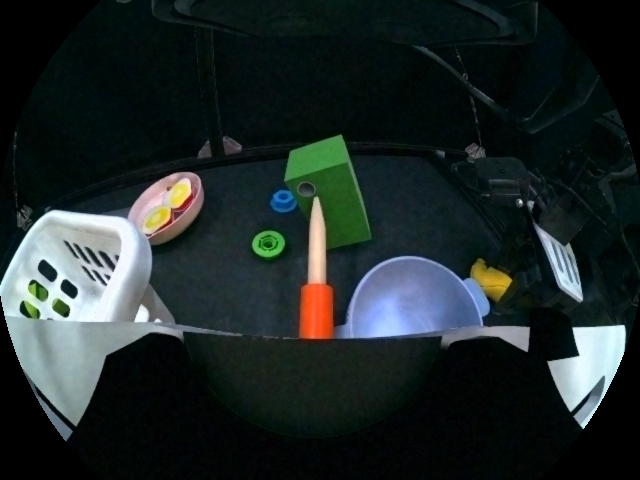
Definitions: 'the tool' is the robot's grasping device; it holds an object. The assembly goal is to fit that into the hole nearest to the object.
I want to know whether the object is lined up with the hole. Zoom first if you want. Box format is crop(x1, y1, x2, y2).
crop(280, 160, 390, 270)
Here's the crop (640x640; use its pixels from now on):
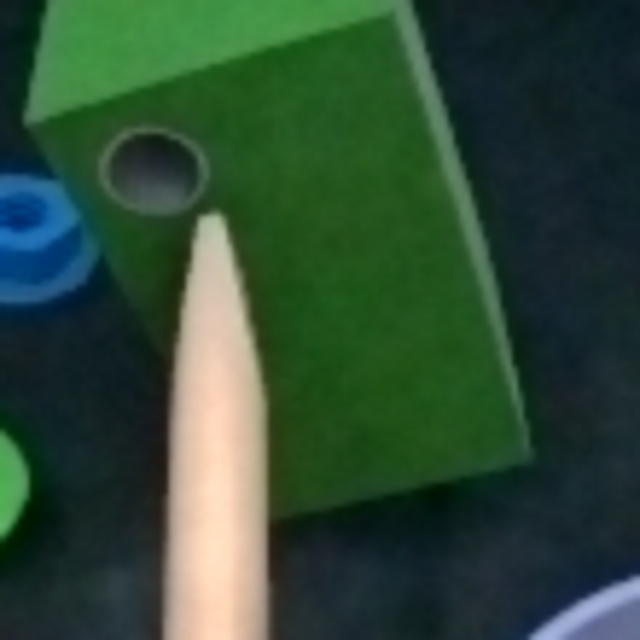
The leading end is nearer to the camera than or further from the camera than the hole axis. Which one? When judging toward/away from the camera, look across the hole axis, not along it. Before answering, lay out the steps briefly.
Leading end at (221, 243), hole at (154, 172)
Gap along the axis ≈ 6.8 mm
Pushed straight in, it lands at (221, 212)
Its miss has a component of 38.9 px further from the camera
Scale that way ≈ 5.35 px/mm
Offset = 38.9 / 5.35 = 7.3 mm
Answer: Further
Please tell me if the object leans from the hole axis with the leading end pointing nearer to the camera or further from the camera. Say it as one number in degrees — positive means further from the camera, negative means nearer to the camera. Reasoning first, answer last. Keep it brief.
If it were straight, the object would be seen about 41° from end-on
It's seen about 47° from end-on
Its back end leans 47 - 41 = 6° further from the camera, so its leading end points nearer to the camera
Answer: -6
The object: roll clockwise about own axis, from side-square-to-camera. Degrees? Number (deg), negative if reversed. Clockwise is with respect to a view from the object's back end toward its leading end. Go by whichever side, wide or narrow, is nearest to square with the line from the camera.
-14
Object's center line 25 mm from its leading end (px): (219, 382)
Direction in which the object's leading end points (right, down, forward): [0.01, -0.83, 0.55]
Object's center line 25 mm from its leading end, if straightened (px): (221, 371)
